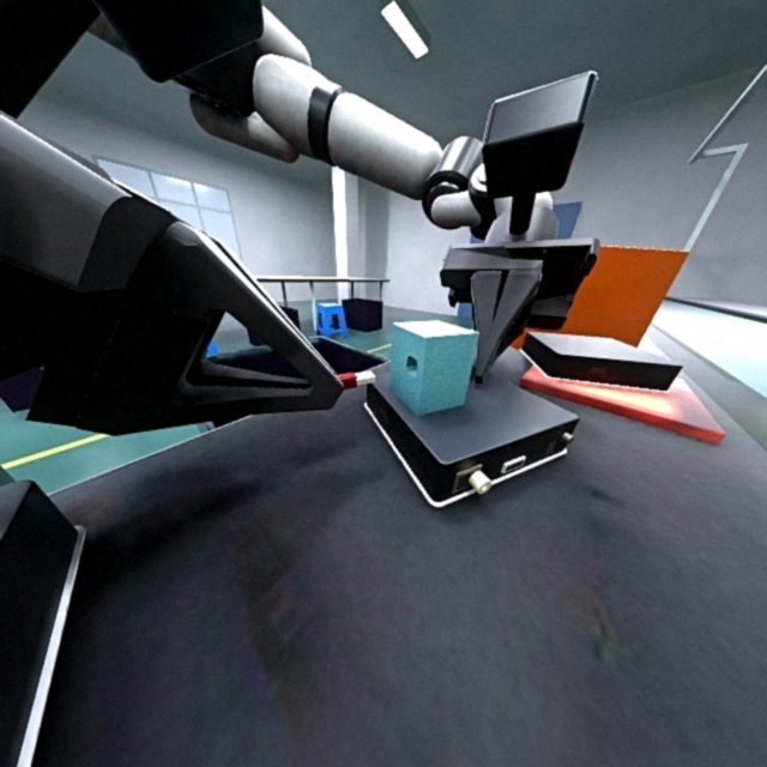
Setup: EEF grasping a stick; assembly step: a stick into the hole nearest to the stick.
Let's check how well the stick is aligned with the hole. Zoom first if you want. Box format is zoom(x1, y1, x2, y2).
zoom(310, 310, 430, 430)
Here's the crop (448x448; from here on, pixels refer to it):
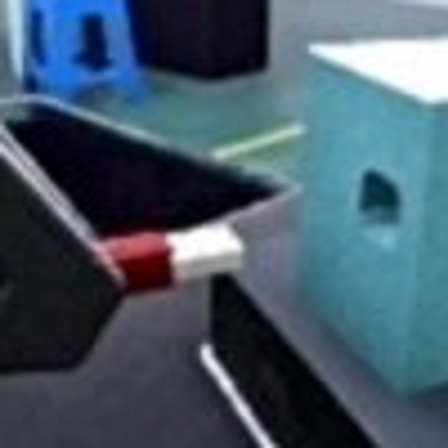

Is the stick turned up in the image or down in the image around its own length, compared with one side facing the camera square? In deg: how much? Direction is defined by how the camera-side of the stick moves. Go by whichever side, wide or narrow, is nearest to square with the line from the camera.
Unclear from this view: somewhere between 9° down and 48° down. I'd look again from closer, or from another side.

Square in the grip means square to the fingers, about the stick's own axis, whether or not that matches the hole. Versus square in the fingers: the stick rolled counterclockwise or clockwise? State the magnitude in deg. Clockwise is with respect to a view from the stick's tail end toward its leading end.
Hard to tell from this view: somewhere between 14° clockwise and 25° counterclockwise. I'd look again from closer, or from another side.

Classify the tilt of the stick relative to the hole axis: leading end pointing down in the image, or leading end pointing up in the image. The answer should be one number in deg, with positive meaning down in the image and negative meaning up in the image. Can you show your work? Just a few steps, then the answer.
Leading end at (234, 247)
10 mm back along its center line: (169, 258)
If it were straight, that would be at (169, 256)
The difference has a component of 2.1 px down in the image
At about 6.95 px/mm, that's 2.1 / 6.95 = 0.3 mm
Its tail end leans asin(0.3 / 10) = 2° that way, so its leading end points up in the image
So: -2

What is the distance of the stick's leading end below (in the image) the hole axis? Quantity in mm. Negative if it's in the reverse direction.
2.6

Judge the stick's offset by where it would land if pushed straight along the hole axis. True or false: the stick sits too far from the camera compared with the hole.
True

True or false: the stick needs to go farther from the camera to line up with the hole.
False
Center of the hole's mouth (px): (379, 209)
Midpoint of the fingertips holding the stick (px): (97, 312)
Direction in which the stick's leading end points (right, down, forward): [0.93, -0.18, 0.33]
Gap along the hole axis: 23.5 mm
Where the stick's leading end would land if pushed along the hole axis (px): (372, 226)
